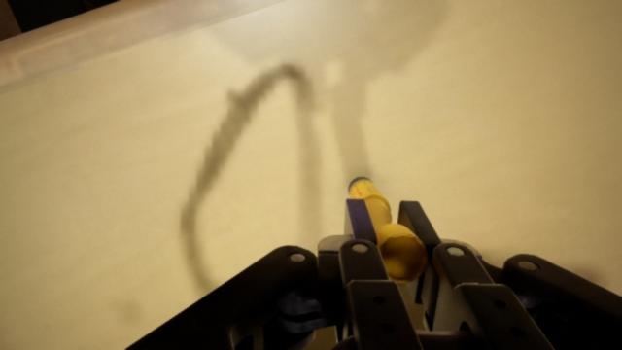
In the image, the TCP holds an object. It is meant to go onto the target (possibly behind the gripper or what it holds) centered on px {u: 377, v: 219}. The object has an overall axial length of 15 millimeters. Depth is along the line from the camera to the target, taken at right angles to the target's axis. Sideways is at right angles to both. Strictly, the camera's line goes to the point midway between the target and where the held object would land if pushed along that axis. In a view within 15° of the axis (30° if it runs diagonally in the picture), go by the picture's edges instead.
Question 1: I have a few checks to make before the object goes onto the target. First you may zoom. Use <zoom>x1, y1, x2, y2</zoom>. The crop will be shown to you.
<zoom>330, 190, 440, 300</zoom>
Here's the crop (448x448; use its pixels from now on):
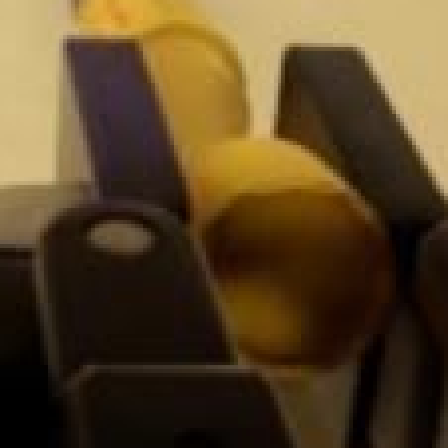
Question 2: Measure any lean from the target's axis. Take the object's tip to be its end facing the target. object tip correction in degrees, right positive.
2.8
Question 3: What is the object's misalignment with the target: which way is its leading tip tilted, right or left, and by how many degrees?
Left, 2.8 degrees
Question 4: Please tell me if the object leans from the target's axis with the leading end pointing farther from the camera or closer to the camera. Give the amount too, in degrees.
farther, 2.1°
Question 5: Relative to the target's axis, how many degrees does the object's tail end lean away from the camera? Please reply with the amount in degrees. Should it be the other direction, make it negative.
-2.1
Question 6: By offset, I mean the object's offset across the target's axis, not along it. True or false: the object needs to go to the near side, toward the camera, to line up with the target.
True
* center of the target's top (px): (192, 120)
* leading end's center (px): (254, 226)
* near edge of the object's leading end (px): (210, 147)
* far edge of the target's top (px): (219, 170)
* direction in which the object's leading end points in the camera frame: [-0.01, -0.09, 1.00]
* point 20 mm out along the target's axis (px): (223, 176)
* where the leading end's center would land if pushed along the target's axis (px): (204, 137)
